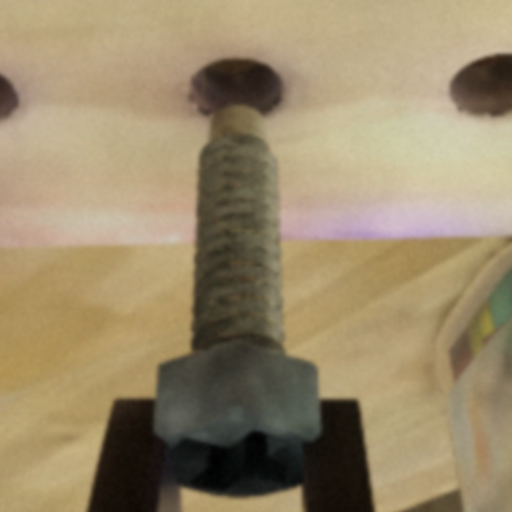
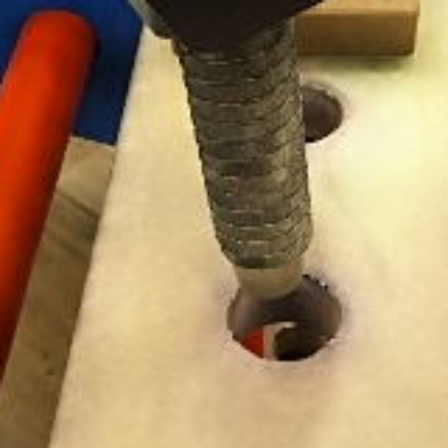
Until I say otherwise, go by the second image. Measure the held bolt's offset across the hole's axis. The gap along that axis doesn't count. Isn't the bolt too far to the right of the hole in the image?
No
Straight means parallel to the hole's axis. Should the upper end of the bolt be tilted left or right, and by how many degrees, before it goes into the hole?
Right, 4 degrees
